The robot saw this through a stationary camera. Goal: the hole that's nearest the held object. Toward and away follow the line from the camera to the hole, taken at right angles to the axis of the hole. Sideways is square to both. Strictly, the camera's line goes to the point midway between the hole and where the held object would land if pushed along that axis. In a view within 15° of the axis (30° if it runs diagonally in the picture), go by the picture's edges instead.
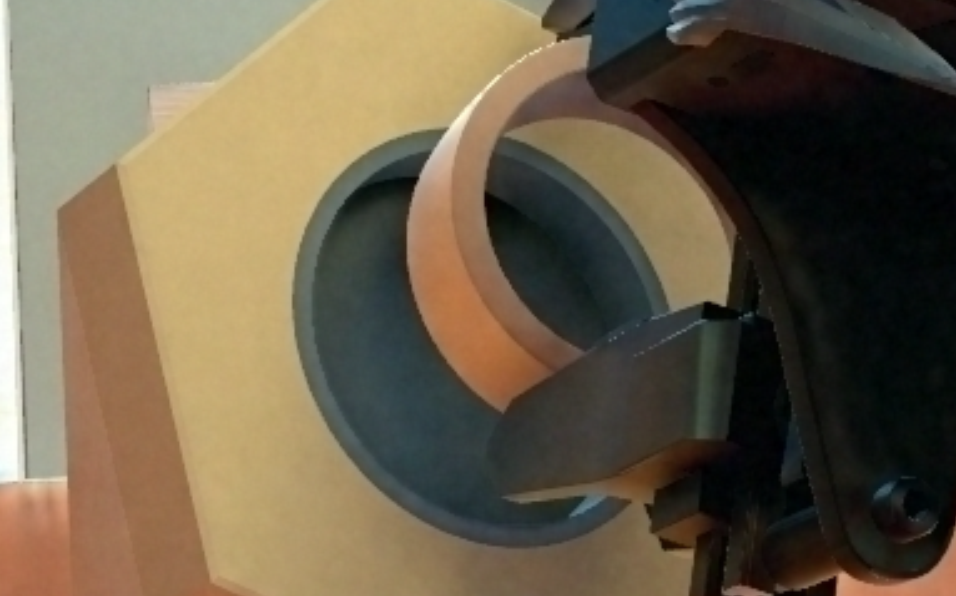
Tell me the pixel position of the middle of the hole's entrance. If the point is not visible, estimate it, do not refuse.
(489, 335)
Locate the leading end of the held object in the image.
(587, 263)
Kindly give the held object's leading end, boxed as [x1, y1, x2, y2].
[405, 84, 765, 447]
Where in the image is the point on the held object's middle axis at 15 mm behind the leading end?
(636, 215)
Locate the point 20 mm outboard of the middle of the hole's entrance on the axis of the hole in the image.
(583, 274)
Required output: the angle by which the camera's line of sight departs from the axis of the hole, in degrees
35°
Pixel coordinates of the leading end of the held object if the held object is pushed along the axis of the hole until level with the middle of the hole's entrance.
(543, 292)
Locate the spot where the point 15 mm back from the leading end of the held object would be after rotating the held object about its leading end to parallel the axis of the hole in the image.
(660, 216)
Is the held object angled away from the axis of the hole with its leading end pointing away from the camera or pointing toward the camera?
away
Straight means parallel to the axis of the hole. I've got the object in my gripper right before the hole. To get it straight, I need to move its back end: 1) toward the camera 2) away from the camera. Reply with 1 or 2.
2
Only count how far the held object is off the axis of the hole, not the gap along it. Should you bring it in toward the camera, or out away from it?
In toward the camera
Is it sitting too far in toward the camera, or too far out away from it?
Too far out away from it
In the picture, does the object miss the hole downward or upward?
It misses upward in the picture.
